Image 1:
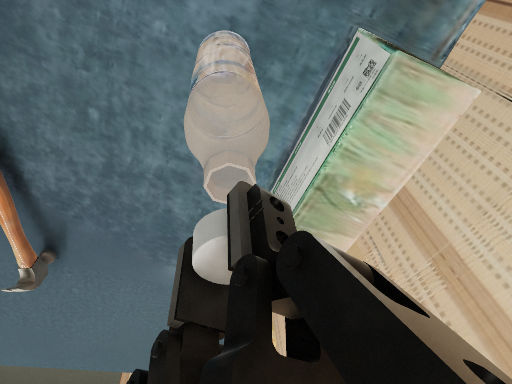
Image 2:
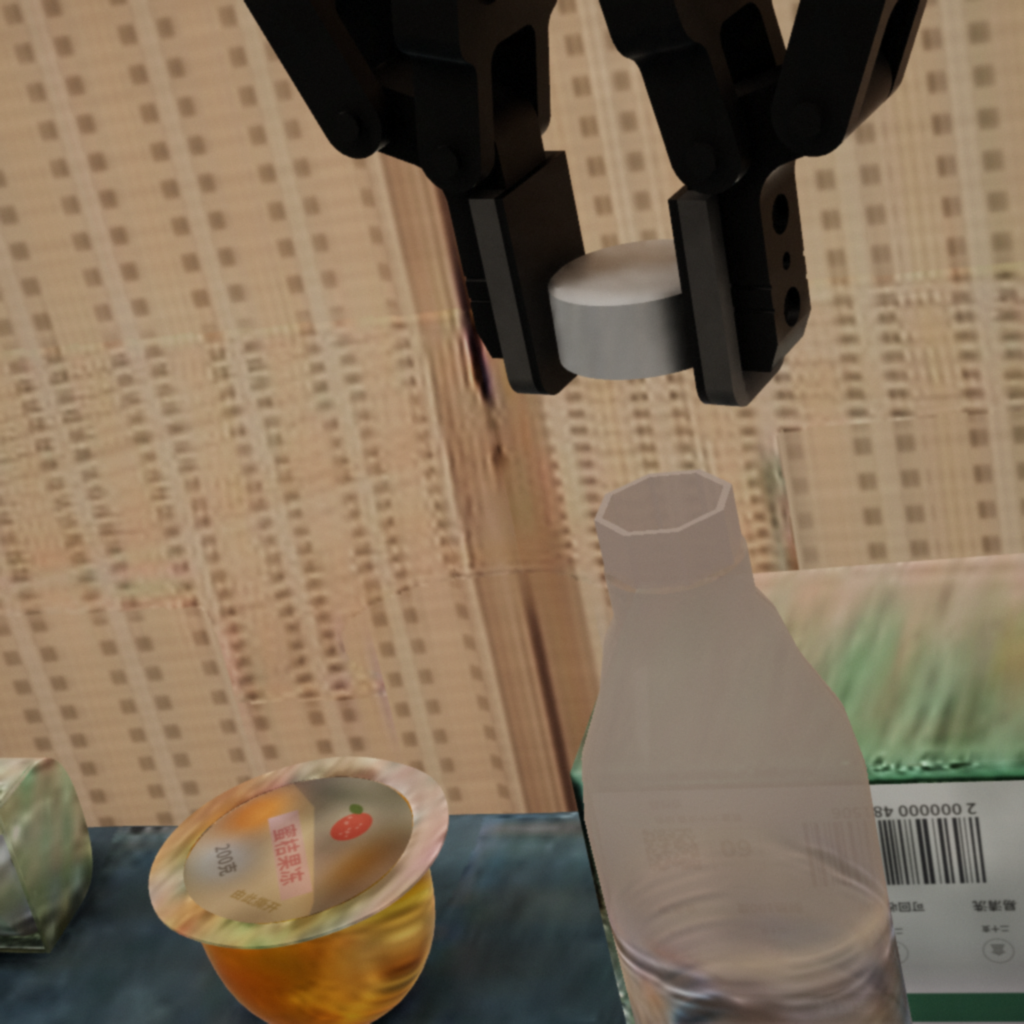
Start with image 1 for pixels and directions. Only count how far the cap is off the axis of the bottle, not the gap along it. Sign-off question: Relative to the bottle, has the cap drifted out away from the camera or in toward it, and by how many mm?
Out away from the camera, 2.8 mm

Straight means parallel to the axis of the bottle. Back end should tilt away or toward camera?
toward
